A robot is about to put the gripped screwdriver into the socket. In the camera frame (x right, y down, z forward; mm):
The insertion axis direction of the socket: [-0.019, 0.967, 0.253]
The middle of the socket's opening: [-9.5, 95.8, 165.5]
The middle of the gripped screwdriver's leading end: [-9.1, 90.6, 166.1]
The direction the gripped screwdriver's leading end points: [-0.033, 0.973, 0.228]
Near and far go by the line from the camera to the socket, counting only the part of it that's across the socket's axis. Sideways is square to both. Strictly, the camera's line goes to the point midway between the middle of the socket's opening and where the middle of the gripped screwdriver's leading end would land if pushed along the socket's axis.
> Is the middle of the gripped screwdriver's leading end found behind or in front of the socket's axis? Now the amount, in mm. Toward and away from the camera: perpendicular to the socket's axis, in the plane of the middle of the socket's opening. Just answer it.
1.9 mm behind
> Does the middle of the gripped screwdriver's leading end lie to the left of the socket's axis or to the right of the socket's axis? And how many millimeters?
0.4 mm right
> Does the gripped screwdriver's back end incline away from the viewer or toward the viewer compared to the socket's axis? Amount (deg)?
1 degree away
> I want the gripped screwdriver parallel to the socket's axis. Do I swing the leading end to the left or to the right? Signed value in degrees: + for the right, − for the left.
+1
